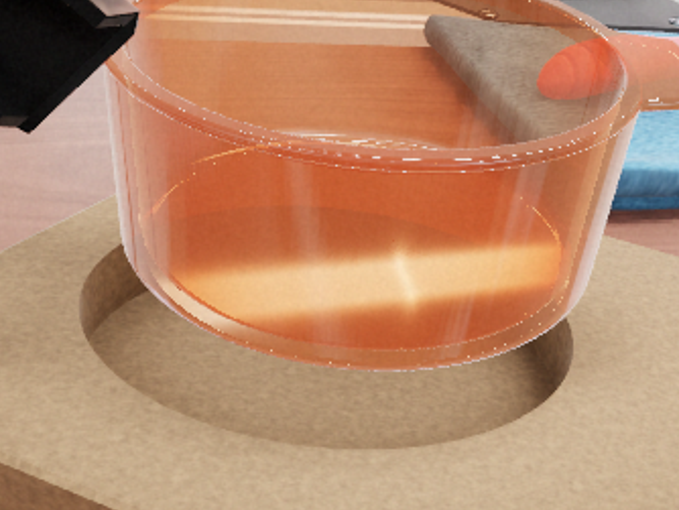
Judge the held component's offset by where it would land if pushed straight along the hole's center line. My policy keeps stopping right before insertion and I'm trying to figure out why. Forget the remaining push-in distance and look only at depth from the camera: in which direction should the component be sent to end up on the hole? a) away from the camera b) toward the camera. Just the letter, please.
b

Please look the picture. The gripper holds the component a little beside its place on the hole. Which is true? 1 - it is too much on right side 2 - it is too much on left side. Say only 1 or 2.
1

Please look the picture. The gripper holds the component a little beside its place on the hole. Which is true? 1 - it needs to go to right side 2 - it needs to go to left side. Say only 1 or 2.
2

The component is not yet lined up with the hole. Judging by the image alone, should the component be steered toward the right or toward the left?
Toward the left

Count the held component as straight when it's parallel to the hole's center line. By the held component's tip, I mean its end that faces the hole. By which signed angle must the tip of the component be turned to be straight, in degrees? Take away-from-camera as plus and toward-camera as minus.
-5°

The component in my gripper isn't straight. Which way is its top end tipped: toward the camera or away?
Toward the camera.

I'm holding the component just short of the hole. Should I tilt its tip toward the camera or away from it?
Toward the camera.
